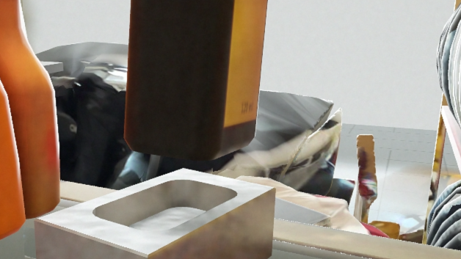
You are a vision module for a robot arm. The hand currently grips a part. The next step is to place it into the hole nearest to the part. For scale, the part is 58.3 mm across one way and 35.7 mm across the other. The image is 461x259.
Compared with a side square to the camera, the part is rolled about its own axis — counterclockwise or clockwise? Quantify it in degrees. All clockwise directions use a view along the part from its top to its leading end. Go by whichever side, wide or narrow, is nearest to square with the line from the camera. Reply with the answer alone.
Clockwise, 22°
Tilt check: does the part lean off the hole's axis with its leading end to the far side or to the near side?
Near side
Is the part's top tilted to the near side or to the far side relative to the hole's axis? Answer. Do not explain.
Far side
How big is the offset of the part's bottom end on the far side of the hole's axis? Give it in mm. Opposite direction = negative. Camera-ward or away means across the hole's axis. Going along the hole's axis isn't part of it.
-5
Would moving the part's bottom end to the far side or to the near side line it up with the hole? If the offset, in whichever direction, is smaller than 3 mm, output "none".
Far side
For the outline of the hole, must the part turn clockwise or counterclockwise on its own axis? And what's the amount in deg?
Clockwise, 13°
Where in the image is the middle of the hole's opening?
(170, 201)
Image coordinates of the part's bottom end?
(194, 146)
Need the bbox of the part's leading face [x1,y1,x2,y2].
[118, 134, 255, 163]
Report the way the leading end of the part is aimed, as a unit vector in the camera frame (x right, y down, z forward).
[-0.09, 0.98, 0.17]
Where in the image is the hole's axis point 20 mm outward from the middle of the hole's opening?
(170, 153)
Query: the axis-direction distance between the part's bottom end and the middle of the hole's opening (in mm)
24 mm
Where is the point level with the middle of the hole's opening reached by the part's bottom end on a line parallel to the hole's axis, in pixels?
(193, 205)
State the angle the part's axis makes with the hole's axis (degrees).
5°
